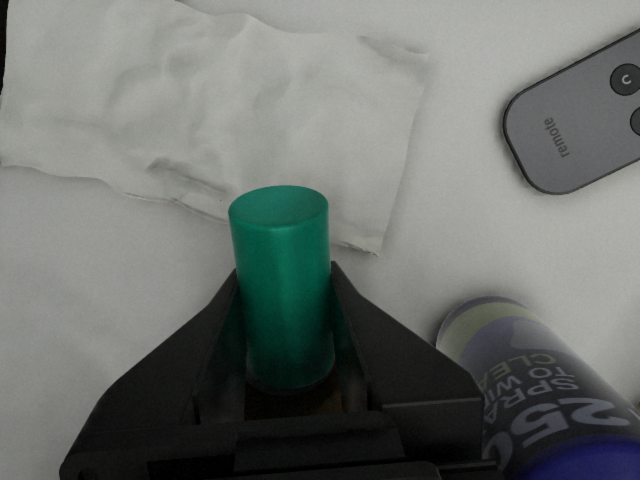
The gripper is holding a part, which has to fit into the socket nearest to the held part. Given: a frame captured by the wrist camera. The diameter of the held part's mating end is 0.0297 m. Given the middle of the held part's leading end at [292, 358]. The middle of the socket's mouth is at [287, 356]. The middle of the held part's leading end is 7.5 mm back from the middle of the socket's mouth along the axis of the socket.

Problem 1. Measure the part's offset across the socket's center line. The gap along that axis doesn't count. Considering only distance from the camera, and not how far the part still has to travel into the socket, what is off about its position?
It is too close to the camera
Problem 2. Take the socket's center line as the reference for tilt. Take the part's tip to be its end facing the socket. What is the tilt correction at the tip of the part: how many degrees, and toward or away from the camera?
7° away from the camera
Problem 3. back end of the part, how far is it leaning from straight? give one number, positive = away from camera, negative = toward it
+7°
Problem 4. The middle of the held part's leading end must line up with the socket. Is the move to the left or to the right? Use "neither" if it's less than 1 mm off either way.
Left
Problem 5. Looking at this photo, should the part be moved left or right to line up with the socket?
It should be moved left.
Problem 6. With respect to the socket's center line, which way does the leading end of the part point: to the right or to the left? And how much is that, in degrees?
Right, 1°
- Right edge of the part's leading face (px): [334, 353]
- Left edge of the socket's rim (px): [245, 360]
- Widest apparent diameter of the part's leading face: 85 px
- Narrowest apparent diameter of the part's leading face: 58 px
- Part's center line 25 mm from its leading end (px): [286, 300]
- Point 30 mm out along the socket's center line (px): [281, 296]
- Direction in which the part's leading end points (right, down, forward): [0.05, 0.87, 0.49]
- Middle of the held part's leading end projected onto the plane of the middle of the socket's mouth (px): [293, 372]
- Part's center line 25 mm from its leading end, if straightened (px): [288, 306]
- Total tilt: 7°
